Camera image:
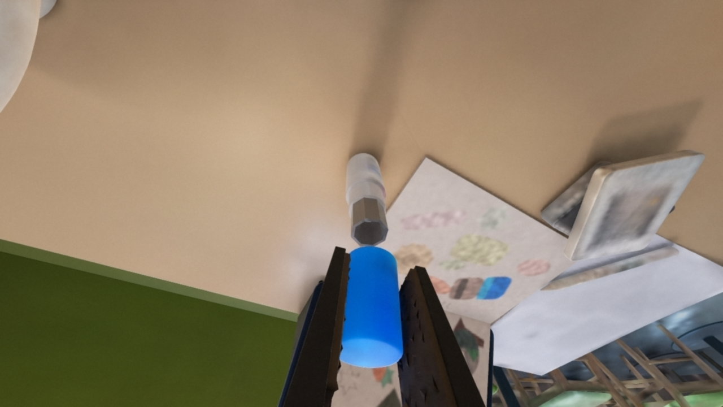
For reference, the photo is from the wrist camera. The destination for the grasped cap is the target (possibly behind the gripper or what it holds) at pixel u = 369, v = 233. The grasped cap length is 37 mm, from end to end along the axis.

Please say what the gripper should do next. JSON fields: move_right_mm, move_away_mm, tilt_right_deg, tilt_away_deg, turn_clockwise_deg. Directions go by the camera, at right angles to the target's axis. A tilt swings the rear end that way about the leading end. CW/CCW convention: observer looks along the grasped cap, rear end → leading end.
{"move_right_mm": 0.8, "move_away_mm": -7.3, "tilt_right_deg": 6, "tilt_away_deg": -2, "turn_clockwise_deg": 0}
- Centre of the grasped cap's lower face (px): (370, 264)
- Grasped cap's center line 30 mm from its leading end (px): (367, 331)
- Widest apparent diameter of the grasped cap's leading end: 52 px
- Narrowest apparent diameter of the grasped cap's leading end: 34 px
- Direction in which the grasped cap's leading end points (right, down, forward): [0.07, -0.57, 0.82]
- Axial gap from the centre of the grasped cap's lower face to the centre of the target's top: 1.33 cm
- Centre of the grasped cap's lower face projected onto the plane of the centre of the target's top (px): (368, 244)
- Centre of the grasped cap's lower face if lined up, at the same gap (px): (371, 252)
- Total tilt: 7°
